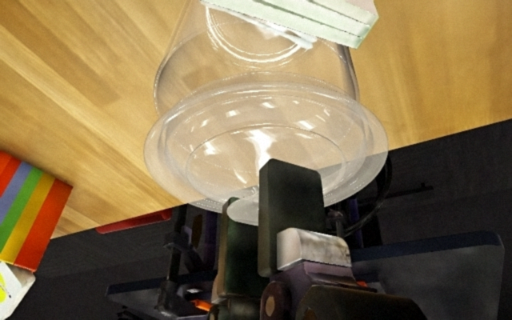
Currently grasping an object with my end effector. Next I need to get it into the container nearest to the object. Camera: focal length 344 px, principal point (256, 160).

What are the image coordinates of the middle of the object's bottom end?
(264, 145)

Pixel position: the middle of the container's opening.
(255, 114)

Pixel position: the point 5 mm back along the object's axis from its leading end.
(265, 155)

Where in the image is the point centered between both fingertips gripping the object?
(270, 191)

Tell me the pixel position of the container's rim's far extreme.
(253, 172)

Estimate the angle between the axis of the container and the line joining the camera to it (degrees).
44°

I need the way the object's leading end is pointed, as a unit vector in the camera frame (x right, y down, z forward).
[-0.01, -0.84, 0.54]

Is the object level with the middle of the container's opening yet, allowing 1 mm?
No

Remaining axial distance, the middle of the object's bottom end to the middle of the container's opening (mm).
17 mm

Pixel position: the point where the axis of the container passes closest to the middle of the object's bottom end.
(253, 142)

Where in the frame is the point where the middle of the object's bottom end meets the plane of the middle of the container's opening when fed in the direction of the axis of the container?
(265, 116)

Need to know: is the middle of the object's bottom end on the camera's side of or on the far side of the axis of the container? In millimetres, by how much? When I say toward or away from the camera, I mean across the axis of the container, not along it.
Far side, 1 mm

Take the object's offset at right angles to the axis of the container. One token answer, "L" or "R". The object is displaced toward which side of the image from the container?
R

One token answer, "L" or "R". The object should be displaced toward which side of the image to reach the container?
L

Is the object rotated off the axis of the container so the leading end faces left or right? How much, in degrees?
Left, 3°

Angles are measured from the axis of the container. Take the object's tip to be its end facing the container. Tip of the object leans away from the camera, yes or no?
No
